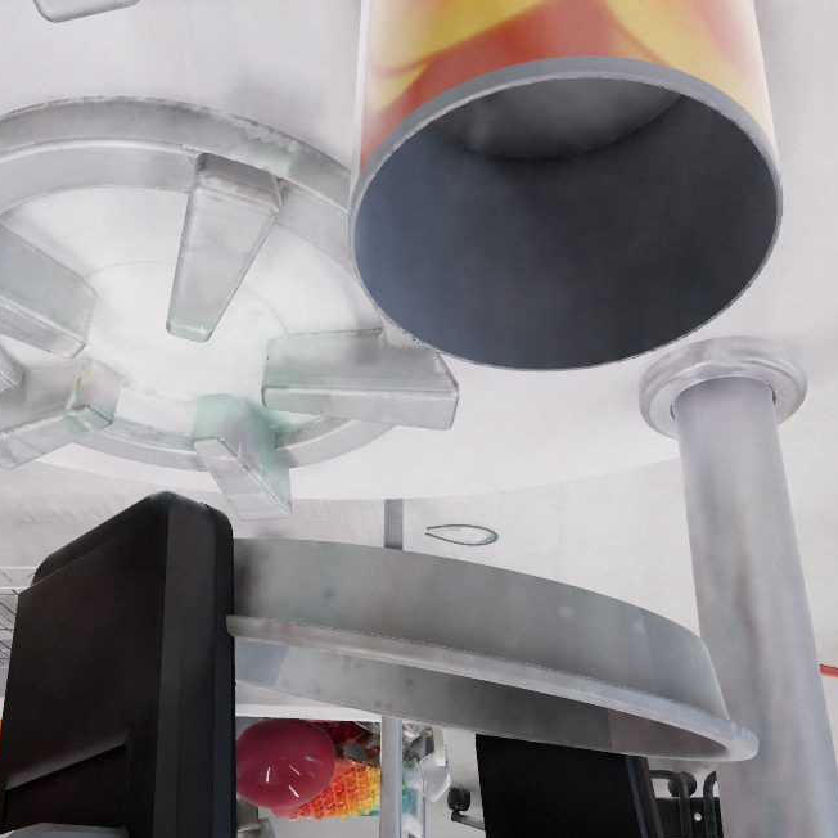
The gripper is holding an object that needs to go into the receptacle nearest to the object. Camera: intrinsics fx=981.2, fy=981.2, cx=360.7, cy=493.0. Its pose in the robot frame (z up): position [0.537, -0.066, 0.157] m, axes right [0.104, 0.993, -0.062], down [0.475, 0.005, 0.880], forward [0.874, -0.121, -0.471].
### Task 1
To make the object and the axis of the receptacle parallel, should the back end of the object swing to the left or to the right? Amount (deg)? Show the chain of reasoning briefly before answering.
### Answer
Leading end at x=431, y=614
10 mm back along its center line: x=415, y=708
If it were straight, that would be at x=429, y=706
The difference has a component of 14.7 px to the left
At about 9.7 px/mm, that's 14.7 / 9.7 = 1.5 mm
Its back end leans asin(1.5 / 10) = 9° that way, so its leading end points to the right
Final answer: Right, 9°

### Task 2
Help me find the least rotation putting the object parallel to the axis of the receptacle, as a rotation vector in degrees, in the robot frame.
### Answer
[-8, -11, 0]

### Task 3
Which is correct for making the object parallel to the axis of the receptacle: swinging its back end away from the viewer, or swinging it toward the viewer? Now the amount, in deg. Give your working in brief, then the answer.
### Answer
If it were straight, the object would be seen about 69° from end-on
It's seen about 80° from end-on
Its back end leans 80 - 69 = 11° away from the viewer, so its leading end points toward the viewer
Final answer: Toward, 11°

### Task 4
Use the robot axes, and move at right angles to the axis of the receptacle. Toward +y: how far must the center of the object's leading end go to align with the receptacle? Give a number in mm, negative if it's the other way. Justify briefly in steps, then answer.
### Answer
Move to the right ≈ 15.8 mm, along [-0.03, 1.00, 0.00]
Move away from the viewer ≈ 15.3 mm, along [1.00, 0.03, 0.00]
y: 15.8 × 1.0 + 15.3 × 0.03 = 16.3 mm
Final answer: 16.3

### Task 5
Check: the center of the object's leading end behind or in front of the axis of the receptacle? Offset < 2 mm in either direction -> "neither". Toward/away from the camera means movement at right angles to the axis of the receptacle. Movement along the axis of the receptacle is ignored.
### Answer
In front

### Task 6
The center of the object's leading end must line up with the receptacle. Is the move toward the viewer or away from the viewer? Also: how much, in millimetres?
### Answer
Away, 15.3 mm

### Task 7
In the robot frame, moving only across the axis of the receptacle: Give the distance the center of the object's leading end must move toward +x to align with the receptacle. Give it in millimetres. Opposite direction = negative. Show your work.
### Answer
Move to the right ≈ 15.8 mm, along [-0.03, 1.00, 0.00]
Move away from the viewer ≈ 15.3 mm, along [1.00, 0.03, 0.00]
x: 15.8 × -0.03 + 15.3 × 1.0 = 14.8 mm
Final answer: 14.8

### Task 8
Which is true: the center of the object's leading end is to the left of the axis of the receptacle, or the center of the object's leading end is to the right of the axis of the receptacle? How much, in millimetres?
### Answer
Left, 15.8 mm

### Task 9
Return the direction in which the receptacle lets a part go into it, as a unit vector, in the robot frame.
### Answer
[0.00, 0.00, -1.00]

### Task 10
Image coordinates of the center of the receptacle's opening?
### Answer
x=557, y=250

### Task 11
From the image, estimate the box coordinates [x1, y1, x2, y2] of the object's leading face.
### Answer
[169, 535, 711, 670]

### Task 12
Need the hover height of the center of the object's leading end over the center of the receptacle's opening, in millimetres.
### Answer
63.8 mm
